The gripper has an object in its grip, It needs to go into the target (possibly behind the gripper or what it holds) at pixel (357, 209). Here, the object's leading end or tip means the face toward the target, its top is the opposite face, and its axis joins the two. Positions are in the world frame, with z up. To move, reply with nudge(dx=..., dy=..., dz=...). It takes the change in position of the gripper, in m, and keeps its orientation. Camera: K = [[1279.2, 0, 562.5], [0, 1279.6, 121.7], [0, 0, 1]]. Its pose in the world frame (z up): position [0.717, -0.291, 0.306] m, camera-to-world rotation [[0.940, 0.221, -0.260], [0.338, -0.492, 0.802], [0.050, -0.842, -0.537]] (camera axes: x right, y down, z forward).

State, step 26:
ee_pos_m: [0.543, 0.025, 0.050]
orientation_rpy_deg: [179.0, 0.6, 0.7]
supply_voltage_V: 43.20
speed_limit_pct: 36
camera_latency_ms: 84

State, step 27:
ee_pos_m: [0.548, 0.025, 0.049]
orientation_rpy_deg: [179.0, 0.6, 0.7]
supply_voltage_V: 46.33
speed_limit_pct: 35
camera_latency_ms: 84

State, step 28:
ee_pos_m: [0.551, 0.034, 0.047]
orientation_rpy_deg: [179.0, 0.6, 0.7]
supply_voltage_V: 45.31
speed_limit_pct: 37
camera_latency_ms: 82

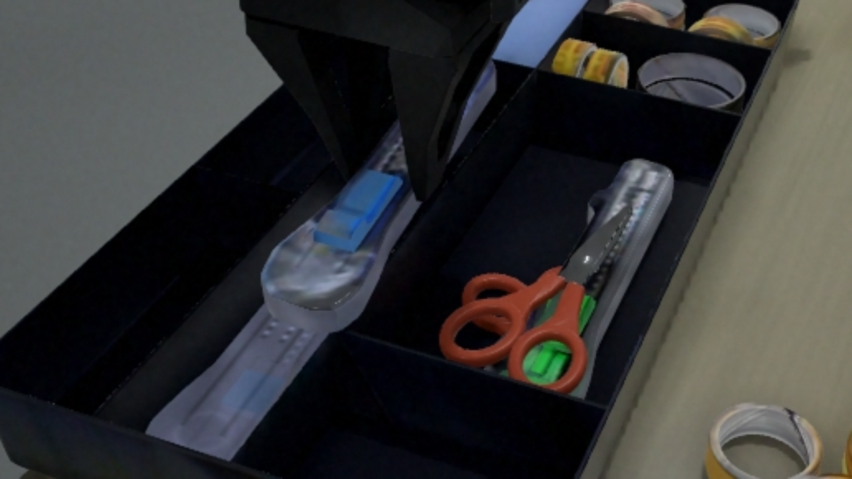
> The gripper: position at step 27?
[0.548, 0.025, 0.049]
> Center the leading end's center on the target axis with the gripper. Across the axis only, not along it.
nudge(dx=-0.009, dy=-0.008, dz=0.000)
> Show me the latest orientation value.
[179.0, 0.6, 0.7]
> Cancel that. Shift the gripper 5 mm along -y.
nudge(dx=0.000, dy=-0.005, dz=0.000)
